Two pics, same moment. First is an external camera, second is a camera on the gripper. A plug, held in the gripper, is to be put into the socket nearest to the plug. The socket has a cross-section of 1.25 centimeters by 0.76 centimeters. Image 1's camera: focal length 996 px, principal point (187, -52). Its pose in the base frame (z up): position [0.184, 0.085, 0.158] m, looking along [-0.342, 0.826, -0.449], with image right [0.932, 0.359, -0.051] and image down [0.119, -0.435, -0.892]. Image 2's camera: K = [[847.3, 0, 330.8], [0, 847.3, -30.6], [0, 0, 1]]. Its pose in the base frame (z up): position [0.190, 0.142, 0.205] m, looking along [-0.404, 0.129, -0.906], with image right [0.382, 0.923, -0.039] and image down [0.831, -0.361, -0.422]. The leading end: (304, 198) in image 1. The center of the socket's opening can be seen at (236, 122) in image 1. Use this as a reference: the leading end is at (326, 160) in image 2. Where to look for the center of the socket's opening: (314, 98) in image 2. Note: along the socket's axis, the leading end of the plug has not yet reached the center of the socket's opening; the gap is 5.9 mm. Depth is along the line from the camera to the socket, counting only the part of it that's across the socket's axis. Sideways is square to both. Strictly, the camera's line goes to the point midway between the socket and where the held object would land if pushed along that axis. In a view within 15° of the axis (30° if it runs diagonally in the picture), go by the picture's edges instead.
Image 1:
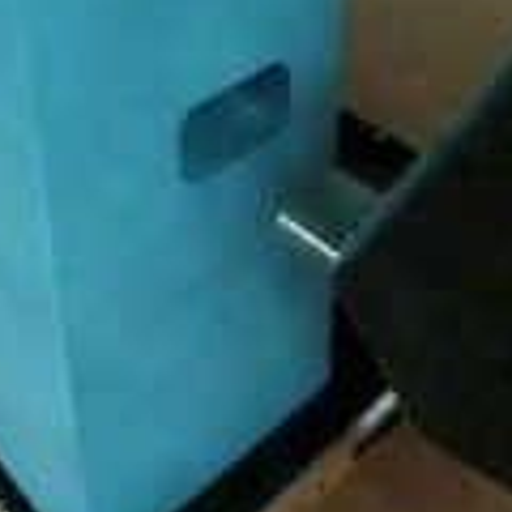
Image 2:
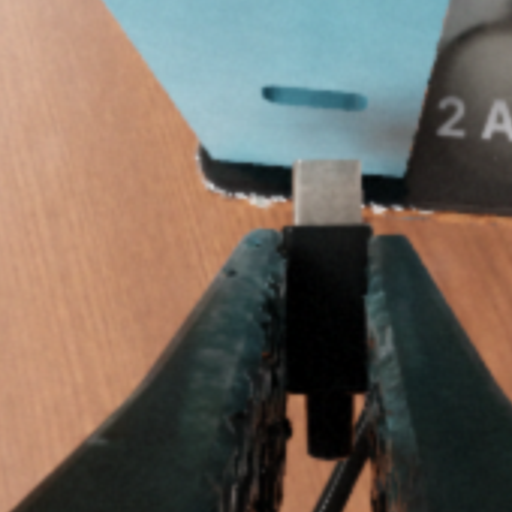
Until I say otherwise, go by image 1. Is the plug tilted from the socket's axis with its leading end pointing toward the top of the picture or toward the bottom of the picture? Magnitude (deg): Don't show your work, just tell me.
Up, 0.1°
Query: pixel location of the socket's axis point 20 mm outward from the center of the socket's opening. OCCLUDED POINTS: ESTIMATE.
(438, 248)
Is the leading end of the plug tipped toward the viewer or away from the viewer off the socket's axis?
Toward
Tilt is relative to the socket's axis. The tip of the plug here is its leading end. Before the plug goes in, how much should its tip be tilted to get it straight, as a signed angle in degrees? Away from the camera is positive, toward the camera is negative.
+9.4°
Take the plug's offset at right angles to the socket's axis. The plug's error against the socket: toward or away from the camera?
Away
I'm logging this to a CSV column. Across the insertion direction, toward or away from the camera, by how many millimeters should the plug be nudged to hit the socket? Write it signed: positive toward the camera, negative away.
5
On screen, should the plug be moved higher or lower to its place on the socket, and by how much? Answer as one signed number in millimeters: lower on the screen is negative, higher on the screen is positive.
+2 mm
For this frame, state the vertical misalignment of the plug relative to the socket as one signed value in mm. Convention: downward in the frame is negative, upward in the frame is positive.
-2 mm
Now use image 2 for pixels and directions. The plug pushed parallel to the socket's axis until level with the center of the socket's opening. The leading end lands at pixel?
(331, 112)
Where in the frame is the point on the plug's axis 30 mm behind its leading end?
(330, 440)
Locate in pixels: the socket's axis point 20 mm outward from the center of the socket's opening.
(294, 278)
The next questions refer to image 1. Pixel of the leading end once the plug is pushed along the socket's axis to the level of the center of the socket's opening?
(253, 164)
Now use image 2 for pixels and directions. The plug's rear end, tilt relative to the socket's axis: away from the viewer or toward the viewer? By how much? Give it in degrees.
Away, 6.7°
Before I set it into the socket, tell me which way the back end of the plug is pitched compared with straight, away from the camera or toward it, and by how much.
Away from the camera by 6.7°
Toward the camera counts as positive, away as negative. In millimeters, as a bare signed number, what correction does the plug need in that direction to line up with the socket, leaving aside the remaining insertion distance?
5
